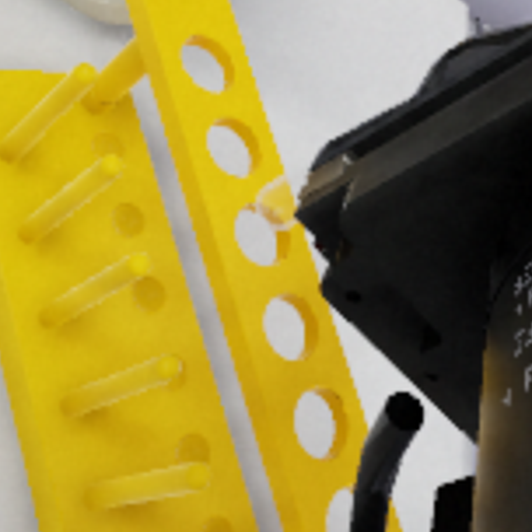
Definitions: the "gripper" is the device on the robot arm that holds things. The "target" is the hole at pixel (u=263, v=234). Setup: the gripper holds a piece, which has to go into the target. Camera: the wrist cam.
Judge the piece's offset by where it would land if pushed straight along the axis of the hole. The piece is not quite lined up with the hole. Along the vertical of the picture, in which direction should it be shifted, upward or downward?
Downward

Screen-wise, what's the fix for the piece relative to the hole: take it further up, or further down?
Take it further down on the screen.

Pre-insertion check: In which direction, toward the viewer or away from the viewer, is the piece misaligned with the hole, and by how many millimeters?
Toward the viewer, 11.2 mm

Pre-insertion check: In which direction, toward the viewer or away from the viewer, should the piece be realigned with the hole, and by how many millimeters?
Away from the viewer, 11.2 mm
